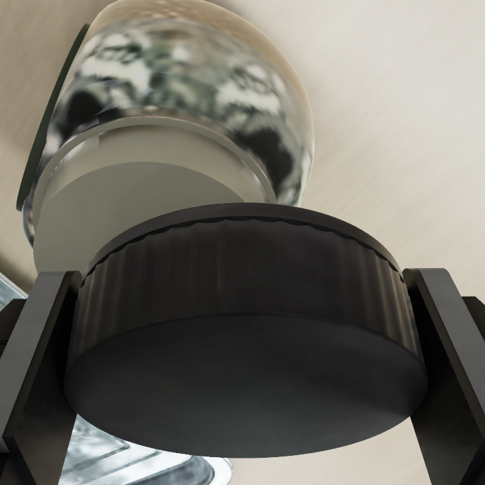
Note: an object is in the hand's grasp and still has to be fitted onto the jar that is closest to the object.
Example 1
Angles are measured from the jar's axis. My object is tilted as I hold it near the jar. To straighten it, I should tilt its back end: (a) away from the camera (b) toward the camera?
b

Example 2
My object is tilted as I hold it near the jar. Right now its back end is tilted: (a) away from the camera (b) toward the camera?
a

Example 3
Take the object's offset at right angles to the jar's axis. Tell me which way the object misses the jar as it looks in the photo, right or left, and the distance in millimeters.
Right, 19 millimeters

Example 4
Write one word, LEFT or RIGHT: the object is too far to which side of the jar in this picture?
RIGHT

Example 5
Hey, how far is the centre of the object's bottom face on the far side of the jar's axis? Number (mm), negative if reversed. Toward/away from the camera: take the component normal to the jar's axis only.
-5

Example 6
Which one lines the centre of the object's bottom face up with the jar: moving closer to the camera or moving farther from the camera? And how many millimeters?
farther, 5 mm

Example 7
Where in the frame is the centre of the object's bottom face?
(240, 310)

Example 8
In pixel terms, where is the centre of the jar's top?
(153, 267)

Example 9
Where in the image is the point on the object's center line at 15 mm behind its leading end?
(241, 381)

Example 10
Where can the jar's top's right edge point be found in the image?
(271, 272)

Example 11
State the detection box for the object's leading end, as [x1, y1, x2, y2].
[80, 201, 404, 377]

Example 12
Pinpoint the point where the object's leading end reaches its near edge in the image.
(259, 201)

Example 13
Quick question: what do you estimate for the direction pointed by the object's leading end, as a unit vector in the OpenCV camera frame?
[0.01, -0.78, 0.62]

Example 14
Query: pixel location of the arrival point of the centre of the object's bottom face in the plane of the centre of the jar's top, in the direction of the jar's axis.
(236, 254)
